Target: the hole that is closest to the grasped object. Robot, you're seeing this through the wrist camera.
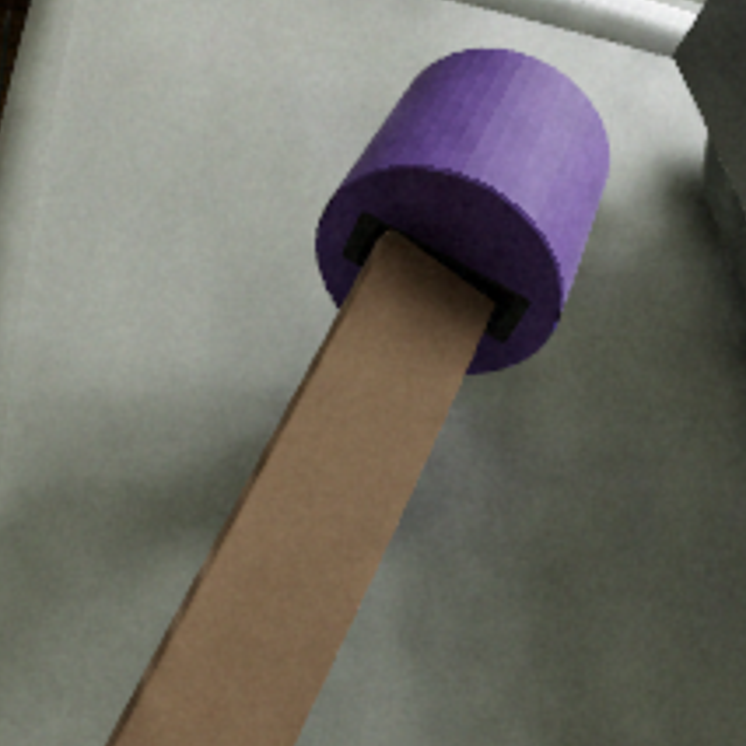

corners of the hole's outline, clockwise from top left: (374, 220), (516, 297), (493, 333), (355, 259)
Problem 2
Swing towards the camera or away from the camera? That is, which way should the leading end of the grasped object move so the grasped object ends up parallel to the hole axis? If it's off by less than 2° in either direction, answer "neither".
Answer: away
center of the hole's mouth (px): (434, 278)
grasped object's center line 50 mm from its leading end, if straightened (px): (322, 493)
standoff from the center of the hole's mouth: 1.4 mm
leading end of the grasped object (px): (437, 271)
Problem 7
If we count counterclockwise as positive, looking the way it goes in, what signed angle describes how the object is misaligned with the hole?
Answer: -14.4°
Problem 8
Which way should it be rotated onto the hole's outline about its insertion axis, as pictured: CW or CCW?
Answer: CCW
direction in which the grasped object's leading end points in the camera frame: [0.39, -0.74, 0.55]
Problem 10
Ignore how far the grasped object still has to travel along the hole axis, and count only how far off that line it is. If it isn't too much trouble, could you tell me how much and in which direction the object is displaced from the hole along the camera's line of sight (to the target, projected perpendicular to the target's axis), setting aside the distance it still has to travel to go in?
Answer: 2.8 mm toward the camera
